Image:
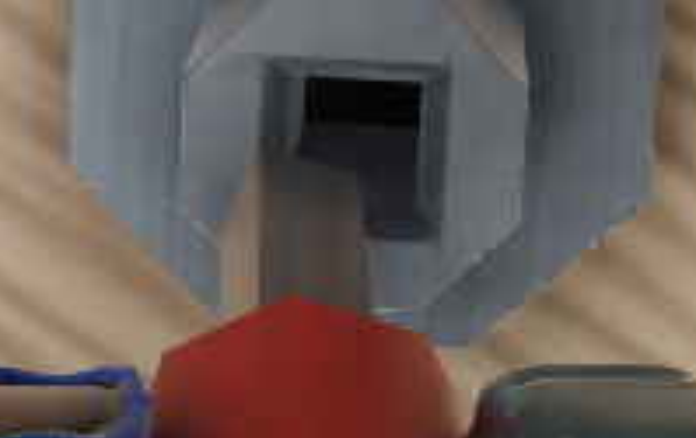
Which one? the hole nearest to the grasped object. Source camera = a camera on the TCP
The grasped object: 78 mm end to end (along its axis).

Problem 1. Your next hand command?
Tilt the grasped object's tail end 6 deg left and 4 deg to the near side, pivoting on its leading end. Roll it 17 deg counterclockwise, as seen from its tail end. Shift the grasped object 3.8 mm right and 3.8 mm to the near side. Then guide it straight in.
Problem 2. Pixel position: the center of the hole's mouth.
[352, 149]
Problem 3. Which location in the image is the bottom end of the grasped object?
[289, 195]
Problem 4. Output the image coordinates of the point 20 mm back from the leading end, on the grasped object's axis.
[296, 331]
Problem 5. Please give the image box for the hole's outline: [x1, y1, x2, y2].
[263, 62, 443, 235]
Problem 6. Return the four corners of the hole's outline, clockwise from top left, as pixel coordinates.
[270, 62], [443, 72], [433, 235], [263, 226]
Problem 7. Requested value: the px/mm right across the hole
14.3
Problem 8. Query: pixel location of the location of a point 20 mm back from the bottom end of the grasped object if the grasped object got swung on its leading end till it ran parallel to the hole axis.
[267, 304]
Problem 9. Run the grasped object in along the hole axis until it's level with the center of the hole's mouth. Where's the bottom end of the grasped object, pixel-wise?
[290, 191]
